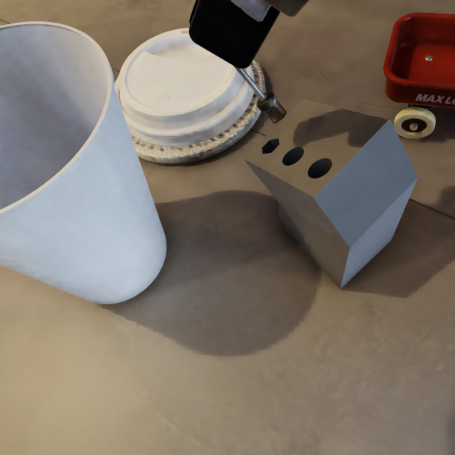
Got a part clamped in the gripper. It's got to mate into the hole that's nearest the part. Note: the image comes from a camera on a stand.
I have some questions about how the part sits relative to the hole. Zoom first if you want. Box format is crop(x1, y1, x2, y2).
crop(210, 80, 350, 220)
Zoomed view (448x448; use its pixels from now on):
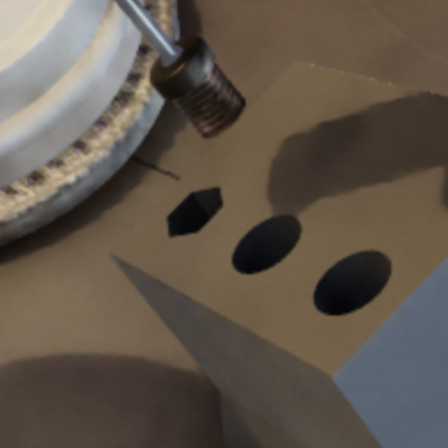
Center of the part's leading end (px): (222, 117)
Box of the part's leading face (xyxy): [200, 96, 245, 138]
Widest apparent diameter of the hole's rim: 80 px
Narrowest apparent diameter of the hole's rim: 43 px
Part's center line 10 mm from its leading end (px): (170, 54)
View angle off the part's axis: 66°
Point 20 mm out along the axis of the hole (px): (180, 124)
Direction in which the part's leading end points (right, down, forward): [0.65, 0.58, 0.50]
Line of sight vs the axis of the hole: 57°
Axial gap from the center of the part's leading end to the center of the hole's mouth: 16.0 mm
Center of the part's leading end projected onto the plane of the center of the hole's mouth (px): (288, 213)
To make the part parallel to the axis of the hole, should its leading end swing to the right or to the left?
Left
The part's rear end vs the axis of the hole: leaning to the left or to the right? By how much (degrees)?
4° left
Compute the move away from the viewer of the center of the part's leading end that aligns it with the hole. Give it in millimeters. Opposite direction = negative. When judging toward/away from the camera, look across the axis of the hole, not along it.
-2.7
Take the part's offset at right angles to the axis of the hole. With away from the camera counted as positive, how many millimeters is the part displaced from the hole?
2.7 mm
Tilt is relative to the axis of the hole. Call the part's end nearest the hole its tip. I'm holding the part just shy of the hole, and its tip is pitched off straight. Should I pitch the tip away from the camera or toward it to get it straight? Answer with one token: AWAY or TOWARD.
AWAY
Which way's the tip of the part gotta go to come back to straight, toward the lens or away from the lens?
Away
